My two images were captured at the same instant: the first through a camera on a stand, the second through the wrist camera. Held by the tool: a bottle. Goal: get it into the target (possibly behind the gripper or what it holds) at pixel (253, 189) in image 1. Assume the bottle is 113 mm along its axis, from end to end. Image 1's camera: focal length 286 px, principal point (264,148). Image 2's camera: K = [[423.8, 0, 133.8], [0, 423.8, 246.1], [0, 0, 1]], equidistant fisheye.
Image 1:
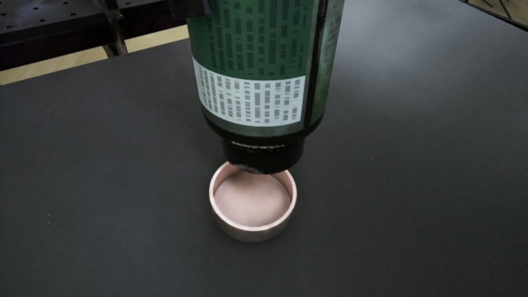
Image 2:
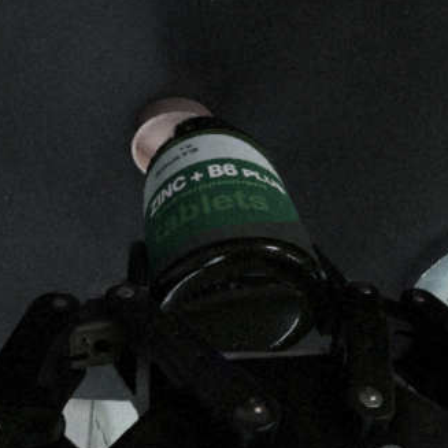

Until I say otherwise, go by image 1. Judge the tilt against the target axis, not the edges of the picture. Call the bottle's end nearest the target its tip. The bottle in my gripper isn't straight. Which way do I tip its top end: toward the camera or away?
Toward the camera.
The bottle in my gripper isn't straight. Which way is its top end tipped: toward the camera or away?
Away from the camera.
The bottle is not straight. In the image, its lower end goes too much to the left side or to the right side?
right
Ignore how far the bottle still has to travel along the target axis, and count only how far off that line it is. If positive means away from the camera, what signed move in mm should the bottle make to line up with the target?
-18 mm
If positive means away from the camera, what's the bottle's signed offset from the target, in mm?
+18 mm
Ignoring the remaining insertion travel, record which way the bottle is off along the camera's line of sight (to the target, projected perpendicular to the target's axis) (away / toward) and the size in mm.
Away, 18 mm
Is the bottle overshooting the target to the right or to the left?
right
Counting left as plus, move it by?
3 mm
